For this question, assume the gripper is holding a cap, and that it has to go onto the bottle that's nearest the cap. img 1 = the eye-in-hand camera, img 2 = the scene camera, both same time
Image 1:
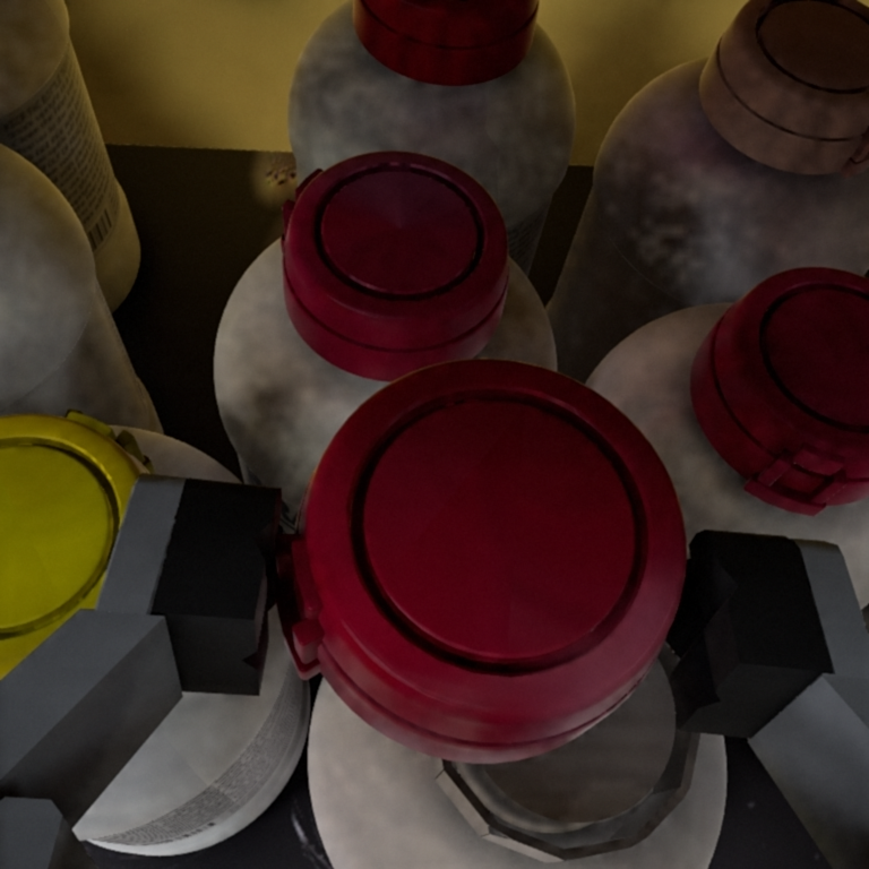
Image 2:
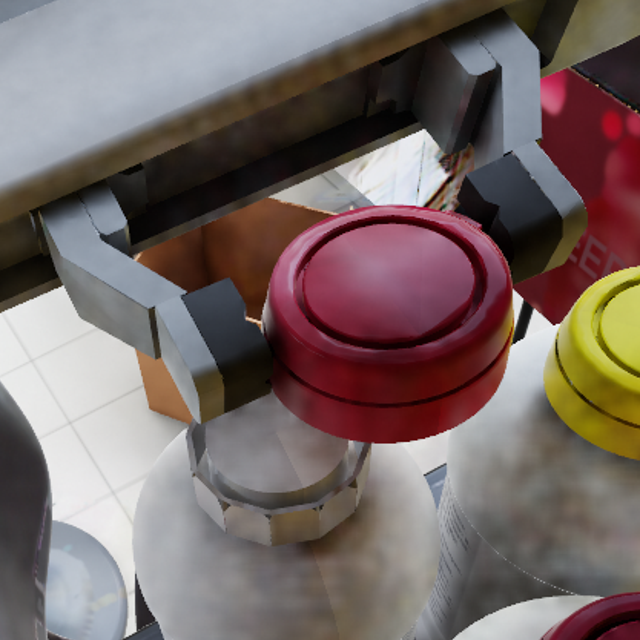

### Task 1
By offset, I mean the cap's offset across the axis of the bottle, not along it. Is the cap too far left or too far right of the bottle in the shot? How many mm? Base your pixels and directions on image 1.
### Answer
Left, 18.2 mm
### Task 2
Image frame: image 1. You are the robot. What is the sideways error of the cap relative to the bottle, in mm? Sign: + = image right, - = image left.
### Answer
-18.2 mm
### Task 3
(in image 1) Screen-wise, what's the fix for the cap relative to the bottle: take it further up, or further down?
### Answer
Take it further down on the screen.
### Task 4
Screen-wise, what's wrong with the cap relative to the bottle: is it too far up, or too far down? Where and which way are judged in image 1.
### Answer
It's too far up on the screen.
